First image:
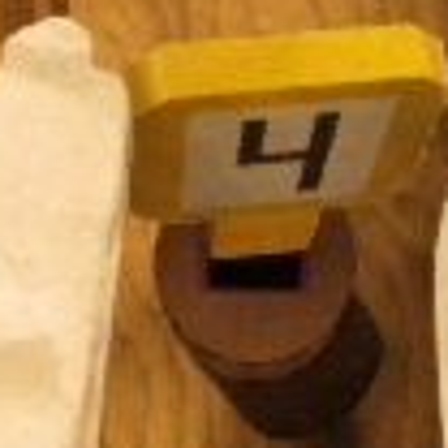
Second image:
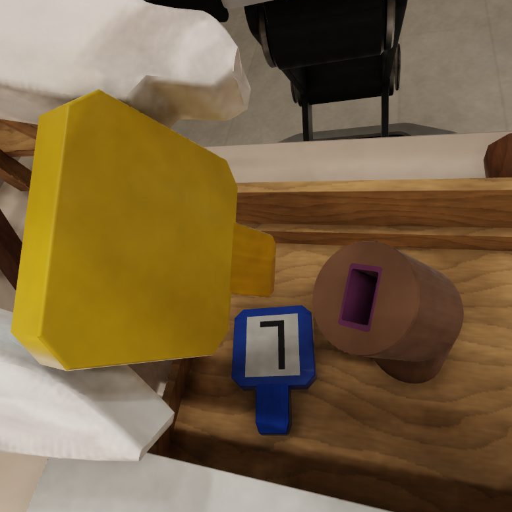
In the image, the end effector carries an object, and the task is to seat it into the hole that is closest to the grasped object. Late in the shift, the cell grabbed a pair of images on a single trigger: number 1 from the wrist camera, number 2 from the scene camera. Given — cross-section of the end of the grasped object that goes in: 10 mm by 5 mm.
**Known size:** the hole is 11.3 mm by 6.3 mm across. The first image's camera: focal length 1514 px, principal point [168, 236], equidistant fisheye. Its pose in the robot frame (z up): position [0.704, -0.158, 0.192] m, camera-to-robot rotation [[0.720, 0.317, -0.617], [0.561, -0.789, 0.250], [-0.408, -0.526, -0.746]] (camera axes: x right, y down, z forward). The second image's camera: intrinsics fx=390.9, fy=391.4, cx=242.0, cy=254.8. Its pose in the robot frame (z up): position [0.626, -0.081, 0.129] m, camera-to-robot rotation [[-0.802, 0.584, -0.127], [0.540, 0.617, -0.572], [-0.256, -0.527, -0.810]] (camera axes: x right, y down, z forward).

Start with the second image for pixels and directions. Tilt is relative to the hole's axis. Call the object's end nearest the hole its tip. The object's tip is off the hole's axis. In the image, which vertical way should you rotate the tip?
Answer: Down
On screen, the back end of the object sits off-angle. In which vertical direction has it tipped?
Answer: Down
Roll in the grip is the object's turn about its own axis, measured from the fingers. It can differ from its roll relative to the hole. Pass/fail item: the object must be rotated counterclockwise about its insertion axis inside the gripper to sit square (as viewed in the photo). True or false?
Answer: False
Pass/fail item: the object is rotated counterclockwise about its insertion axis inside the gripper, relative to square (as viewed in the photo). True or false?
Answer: True
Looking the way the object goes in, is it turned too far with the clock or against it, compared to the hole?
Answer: Against it
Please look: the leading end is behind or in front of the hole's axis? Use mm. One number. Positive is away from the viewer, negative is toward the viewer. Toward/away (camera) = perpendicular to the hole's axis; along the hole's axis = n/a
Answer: 2
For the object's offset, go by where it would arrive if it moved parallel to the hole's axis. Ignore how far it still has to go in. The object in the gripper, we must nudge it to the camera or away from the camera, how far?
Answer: To the camera, 2 mm.
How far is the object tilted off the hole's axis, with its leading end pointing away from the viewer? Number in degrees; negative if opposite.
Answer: 12
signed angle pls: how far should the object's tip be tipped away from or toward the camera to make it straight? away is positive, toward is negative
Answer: -12°
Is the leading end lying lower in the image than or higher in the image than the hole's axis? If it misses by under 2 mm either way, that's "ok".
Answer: ok
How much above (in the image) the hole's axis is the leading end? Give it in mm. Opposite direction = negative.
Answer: 0
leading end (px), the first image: [254, 241]
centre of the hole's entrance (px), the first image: [254, 262]
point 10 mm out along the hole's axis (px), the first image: [255, 248]
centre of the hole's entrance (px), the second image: [359, 296]
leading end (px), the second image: [267, 268]
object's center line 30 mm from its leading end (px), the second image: [122, 236]
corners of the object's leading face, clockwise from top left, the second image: [259, 242], [279, 241], [276, 295], [256, 294]
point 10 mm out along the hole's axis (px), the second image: [333, 288]
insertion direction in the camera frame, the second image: [0.71, 0.22, 0.67]
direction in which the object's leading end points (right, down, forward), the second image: [0.57, 0.14, 0.81]
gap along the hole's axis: 27 mm
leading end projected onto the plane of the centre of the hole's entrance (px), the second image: [351, 293]
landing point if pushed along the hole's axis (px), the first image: [251, 279]
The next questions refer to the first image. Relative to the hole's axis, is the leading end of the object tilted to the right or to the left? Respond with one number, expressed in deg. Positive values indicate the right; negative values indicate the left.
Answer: -4
